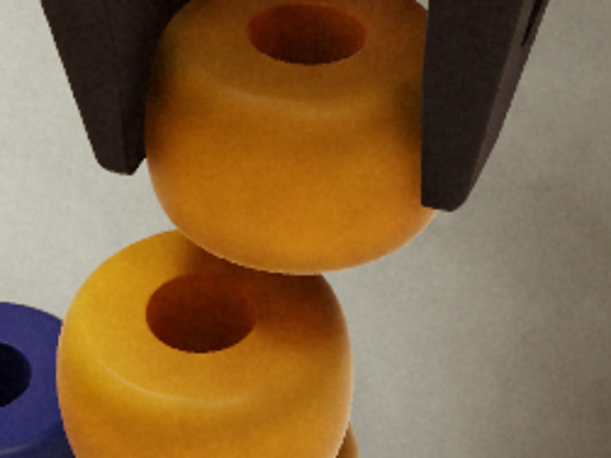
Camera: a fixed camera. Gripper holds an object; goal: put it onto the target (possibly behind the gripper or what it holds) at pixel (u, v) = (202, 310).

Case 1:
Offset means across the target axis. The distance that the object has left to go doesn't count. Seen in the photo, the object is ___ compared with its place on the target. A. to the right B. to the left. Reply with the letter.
A
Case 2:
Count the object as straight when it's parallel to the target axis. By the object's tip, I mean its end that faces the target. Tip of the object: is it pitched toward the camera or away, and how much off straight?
Toward, 9°
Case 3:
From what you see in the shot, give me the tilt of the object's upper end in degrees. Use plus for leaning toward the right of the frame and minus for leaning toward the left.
3°
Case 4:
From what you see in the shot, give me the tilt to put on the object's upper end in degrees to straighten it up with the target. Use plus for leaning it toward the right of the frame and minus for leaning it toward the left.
-3°
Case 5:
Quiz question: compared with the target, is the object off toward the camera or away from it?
Away from it
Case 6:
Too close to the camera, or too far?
Too far.
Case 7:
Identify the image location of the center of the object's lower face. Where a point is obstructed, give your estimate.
[295, 203]
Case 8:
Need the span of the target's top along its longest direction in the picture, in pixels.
264 px
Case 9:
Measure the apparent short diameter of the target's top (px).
188 px
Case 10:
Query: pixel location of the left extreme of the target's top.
[69, 314]
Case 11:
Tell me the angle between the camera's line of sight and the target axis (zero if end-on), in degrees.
44 degrees
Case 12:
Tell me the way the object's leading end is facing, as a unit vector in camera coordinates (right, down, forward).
[0.04, 0.77, 0.64]
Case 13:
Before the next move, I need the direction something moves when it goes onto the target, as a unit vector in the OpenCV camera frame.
[0.11, 0.66, 0.75]
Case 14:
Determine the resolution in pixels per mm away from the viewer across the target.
7.5
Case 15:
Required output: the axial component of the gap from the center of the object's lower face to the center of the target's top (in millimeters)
8.4 mm
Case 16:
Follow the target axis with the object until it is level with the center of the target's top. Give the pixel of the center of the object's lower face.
[295, 266]
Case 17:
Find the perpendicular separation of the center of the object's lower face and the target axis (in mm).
10.6 mm
